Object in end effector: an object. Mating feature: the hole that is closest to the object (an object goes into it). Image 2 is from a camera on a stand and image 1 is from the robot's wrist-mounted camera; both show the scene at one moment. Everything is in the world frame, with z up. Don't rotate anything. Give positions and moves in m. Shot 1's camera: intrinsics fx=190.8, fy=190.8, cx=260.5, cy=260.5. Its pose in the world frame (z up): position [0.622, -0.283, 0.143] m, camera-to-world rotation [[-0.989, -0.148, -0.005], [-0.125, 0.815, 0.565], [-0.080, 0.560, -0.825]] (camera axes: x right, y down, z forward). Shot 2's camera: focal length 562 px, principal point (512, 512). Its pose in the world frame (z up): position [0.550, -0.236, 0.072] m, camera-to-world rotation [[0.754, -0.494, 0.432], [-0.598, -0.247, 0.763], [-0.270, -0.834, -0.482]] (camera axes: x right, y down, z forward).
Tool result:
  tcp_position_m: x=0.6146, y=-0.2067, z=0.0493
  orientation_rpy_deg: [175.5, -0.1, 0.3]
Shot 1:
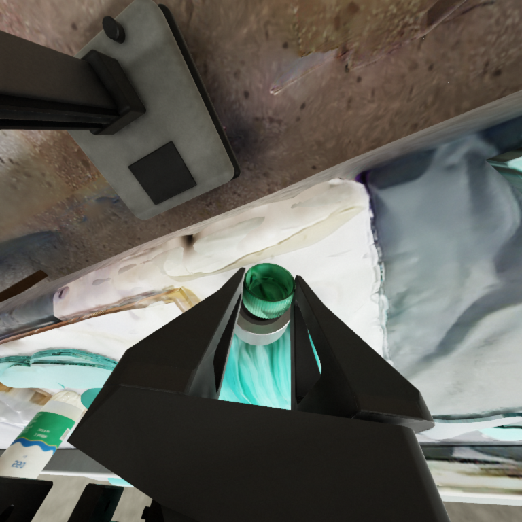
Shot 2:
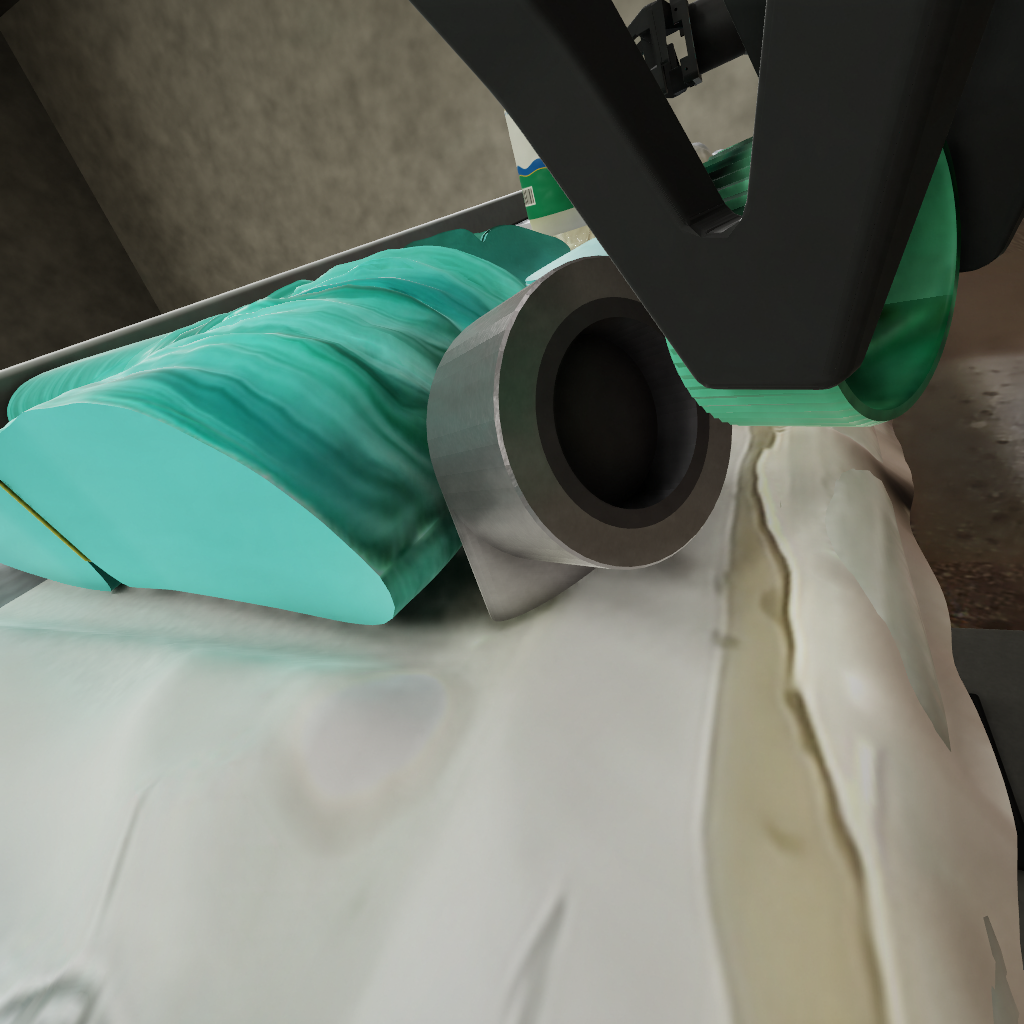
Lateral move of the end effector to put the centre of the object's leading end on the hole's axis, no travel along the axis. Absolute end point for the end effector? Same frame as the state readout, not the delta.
x=0.6172, y=-0.2101, z=0.0377
